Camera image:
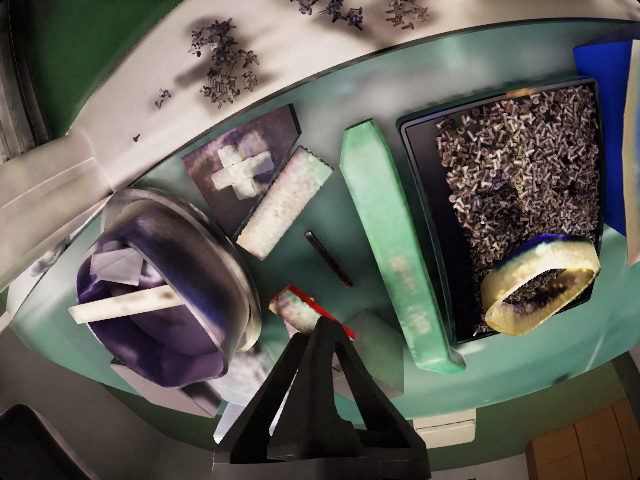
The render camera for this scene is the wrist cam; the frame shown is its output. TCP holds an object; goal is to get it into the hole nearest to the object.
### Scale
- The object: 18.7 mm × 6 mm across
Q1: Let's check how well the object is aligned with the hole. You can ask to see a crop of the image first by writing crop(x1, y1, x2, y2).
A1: crop(220, 260, 400, 440)
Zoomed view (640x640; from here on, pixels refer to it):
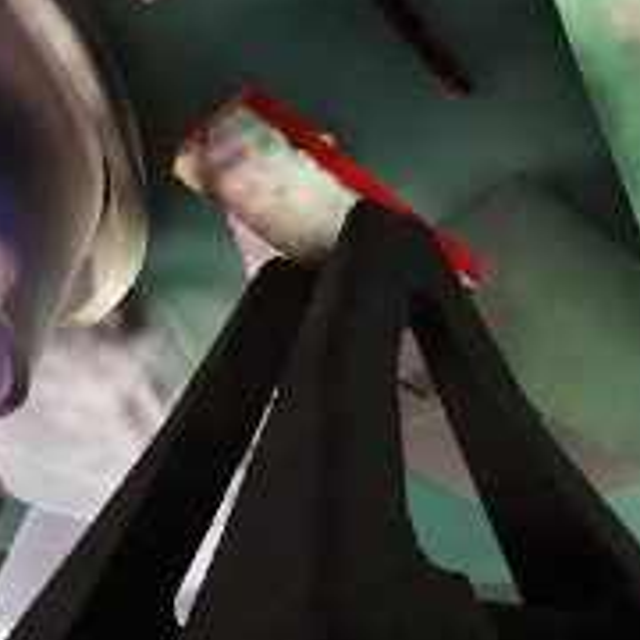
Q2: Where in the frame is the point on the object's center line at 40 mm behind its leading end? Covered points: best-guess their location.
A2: (246, 156)
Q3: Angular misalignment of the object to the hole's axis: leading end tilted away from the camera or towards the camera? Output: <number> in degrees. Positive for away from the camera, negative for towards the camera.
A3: 1
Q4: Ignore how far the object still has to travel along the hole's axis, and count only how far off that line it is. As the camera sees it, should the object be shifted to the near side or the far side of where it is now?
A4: the far side
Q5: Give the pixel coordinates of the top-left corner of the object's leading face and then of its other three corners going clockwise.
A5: (400, 311), (482, 262), (480, 290), (395, 338)
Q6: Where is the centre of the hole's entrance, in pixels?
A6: (434, 378)
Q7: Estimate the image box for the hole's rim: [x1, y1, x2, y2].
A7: [392, 341, 478, 413]
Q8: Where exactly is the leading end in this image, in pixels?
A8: (438, 301)
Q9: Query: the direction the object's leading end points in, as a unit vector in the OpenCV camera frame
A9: [0.73, 0.65, 0.21]
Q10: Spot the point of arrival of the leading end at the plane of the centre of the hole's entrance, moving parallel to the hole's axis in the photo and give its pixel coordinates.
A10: (485, 332)
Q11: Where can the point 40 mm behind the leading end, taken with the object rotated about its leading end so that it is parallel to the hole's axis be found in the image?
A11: (239, 163)
